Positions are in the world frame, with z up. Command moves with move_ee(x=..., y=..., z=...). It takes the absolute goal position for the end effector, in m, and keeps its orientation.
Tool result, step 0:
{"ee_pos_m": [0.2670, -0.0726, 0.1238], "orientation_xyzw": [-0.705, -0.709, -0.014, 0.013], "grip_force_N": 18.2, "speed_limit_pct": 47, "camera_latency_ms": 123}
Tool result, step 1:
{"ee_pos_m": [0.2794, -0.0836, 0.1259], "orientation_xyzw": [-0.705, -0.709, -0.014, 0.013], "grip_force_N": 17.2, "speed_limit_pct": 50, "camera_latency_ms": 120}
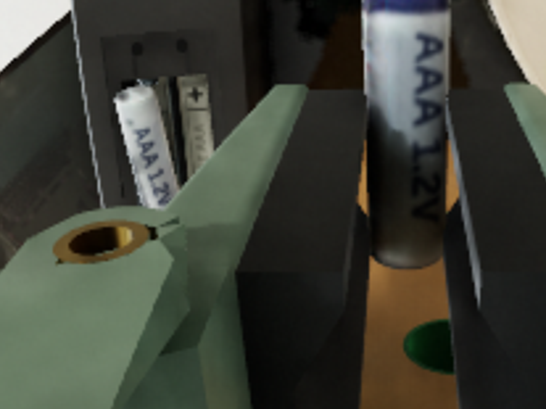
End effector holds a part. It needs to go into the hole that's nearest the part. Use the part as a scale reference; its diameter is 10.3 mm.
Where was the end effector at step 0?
[0.2670, -0.0726, 0.1238]
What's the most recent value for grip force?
17.2 N
